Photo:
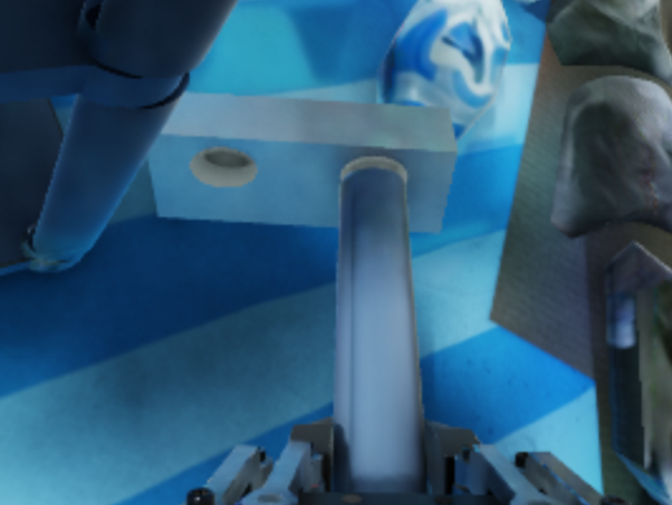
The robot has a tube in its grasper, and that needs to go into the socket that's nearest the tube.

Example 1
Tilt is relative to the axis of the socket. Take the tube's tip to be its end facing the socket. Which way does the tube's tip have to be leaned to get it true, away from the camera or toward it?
Away
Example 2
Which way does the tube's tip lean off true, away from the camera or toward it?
Toward
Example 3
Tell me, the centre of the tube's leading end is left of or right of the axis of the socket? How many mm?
left, 0.6 mm
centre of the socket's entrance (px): x=373, y=177
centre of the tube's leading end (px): x=372, y=185
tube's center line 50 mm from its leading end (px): x=374, y=257
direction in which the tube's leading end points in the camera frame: [0.03, -0.72, 0.70]
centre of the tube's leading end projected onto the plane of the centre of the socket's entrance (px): x=372, y=176
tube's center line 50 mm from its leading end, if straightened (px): x=374, y=251
